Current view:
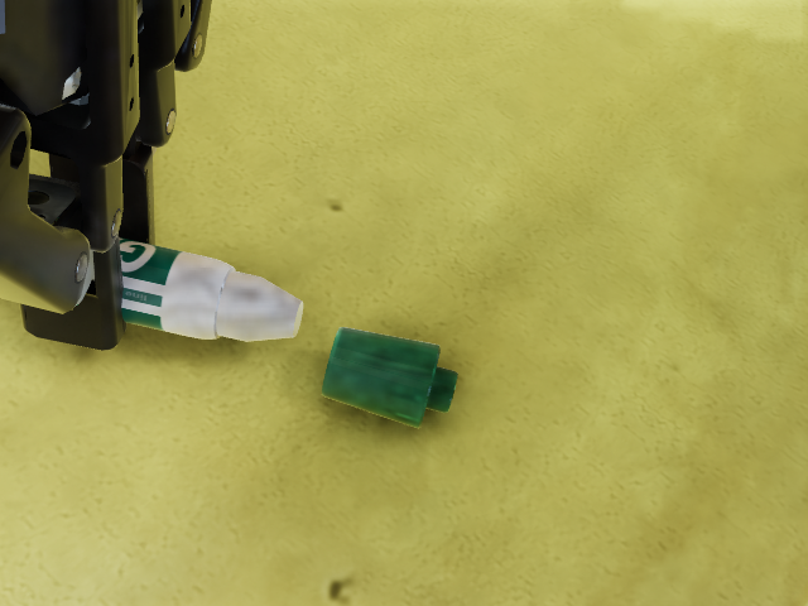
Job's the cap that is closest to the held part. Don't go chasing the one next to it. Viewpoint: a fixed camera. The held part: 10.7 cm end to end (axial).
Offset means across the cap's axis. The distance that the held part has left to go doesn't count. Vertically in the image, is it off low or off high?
High
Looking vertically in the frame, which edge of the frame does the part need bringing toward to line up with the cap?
The bottom edge
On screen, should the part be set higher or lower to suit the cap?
lower
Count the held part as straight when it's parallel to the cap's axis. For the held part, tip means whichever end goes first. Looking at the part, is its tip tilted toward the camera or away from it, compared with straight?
toward
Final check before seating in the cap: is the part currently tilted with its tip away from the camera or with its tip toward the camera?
It is tilted with its tip 3° toward the camera.
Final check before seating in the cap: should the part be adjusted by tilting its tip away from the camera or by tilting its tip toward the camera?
It should be adjusted by tilting its tip 3° away from the camera.
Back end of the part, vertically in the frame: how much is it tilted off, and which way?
2°, down
